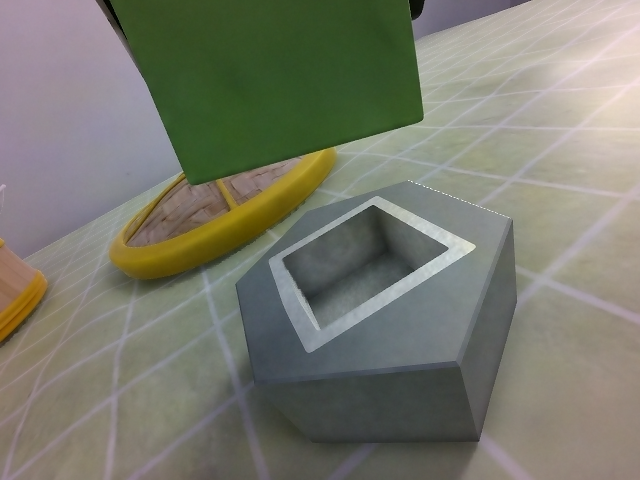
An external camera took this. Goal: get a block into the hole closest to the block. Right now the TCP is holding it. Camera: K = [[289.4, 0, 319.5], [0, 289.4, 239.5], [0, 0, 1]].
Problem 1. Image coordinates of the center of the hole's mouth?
[350, 255]
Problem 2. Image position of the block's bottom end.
[299, 145]
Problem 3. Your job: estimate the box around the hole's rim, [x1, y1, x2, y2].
[278, 203, 450, 334]
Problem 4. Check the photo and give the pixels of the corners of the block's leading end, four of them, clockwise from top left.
[186, 189], [226, 159], [362, 120], [426, 122]
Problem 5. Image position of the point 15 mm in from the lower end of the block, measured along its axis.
[275, 58]
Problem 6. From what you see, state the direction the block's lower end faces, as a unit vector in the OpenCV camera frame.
[0.25, 0.88, 0.40]
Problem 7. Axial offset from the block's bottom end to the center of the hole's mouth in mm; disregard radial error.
36 mm
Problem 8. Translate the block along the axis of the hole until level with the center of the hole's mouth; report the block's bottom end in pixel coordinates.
[358, 274]
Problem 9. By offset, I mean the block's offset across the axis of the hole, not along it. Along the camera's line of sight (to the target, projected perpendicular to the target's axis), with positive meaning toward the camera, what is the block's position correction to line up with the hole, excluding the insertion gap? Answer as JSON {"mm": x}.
{"mm": -9}
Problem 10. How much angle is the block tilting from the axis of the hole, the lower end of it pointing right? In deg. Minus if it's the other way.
-9.8
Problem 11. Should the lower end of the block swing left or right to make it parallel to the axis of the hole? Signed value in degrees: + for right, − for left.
9.8
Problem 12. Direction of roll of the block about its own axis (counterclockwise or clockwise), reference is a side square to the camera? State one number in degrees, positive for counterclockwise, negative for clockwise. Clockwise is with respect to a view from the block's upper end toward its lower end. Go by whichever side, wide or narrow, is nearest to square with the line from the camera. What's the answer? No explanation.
2.5
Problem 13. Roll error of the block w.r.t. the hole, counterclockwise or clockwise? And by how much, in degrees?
11.3° clockwise
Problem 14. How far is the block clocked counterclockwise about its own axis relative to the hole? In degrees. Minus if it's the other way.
-11.3
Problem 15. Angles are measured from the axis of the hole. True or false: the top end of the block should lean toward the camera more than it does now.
True
